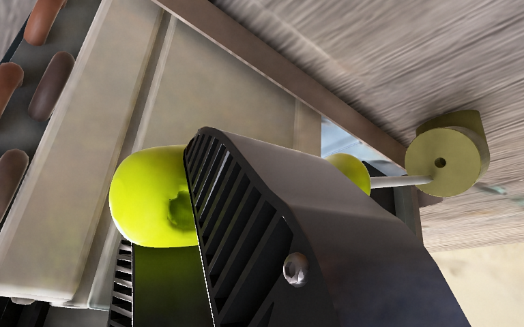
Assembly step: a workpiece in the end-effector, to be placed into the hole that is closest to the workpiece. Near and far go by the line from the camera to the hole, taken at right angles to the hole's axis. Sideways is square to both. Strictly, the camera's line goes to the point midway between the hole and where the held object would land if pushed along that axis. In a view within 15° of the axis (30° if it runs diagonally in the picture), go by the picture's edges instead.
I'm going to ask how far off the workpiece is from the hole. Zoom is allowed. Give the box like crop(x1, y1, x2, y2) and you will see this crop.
crop(370, 150, 470, 250)
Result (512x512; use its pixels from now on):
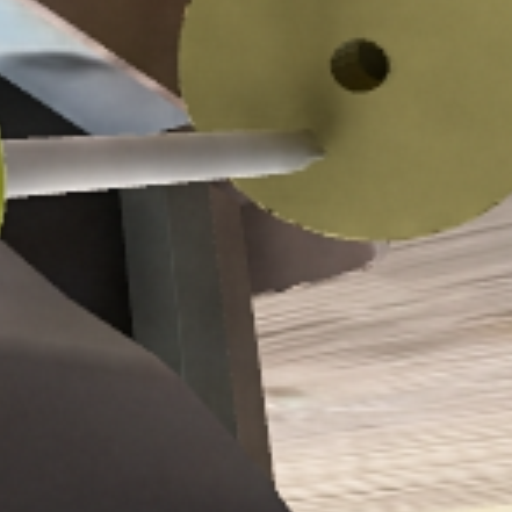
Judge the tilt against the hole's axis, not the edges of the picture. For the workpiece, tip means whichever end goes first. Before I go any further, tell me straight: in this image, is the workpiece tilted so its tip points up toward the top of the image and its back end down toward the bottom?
No
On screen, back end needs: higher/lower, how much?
Lower, 8°
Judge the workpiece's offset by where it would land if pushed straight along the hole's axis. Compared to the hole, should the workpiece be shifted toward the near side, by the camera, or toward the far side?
Toward the near side, 8.3 mm.
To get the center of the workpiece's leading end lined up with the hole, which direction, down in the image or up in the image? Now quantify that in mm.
up, 6.7 mm
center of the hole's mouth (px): (359, 65)
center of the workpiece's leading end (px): (318, 148)
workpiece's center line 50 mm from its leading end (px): (136, 161)
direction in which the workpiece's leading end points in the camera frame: [0.71, 0.01, 0.71]
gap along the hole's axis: 0.7 mm
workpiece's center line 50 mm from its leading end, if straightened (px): (169, 223)
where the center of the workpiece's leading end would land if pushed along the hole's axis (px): (320, 147)
